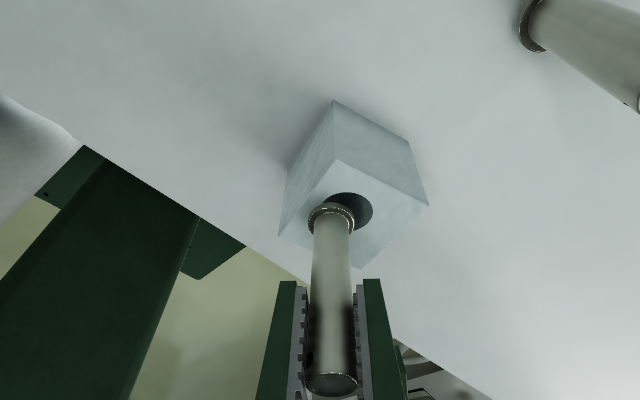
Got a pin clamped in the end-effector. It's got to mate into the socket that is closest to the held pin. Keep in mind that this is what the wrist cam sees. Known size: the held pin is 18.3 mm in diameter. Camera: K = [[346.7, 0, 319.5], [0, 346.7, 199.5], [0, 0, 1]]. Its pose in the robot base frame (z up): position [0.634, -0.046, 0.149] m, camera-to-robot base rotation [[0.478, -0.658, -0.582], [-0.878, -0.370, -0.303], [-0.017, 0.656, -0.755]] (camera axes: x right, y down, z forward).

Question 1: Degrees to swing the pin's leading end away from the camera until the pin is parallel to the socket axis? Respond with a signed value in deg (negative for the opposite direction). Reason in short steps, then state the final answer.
Leading end at [331, 219]
50 mm back along its center line: [331, 335]
If it were straight, that would be at [332, 340]
The difference has a component of 5.0 px nearer to the camera
At about 1.73 px/mm, that's 5.0 / 1.73 = 2.9 mm
Its tail end leans asin(2.9 / 50) = 3° that way, so its leading end points further from the camera
Answer: -3

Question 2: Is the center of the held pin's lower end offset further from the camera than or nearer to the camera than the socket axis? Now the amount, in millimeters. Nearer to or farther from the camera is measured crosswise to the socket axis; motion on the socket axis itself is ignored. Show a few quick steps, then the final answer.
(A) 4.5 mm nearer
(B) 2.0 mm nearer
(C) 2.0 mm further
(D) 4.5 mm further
Leading end at [331, 219], socket at [345, 213]
Gap along the axis ≈ 1.4 mm
Pushed straight in, it lands at [331, 217]
Its miss has a component of 3.7 px further from the camera
Scale that way ≈ 1.82 px/mm
Offset = 3.7 / 1.82 = 2.0 mm
Answer: C

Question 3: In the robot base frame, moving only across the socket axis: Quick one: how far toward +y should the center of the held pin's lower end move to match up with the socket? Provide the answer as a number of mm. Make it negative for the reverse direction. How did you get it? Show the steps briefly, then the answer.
Move to the right ≈ 5.9 mm, along [0.53, -0.85, 0.00]
Move further from the camera ≈ -2.1 mm, along [-0.85, -0.53, 0.00]
y: 5.9 × -0.85 + -2.1 × -0.53 = -3.9 mm
Answer: -3.9

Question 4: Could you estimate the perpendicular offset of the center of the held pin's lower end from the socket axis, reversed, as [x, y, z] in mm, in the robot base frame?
[4.9, -3.9, 0.0]

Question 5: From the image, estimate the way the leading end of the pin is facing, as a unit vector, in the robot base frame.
[-0.05, -0.04, -1.00]

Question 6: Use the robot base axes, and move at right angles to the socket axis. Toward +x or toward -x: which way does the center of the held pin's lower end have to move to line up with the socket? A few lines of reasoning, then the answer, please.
Move to the right ≈ 5.9 mm, along [0.53, -0.85, 0.00]
Move further from the camera ≈ -2.1 mm, along [-0.85, -0.53, 0.00]
x: 5.9 × 0.53 + -2.1 × -0.85 = 4.9 mm
Answer: +x
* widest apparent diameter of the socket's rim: 54 px
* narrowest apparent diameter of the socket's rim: 39 px
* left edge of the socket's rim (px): [318, 213]
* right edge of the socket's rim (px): [372, 212]
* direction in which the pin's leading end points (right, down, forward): [0.03, -0.61, 0.79]
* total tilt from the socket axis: 3°
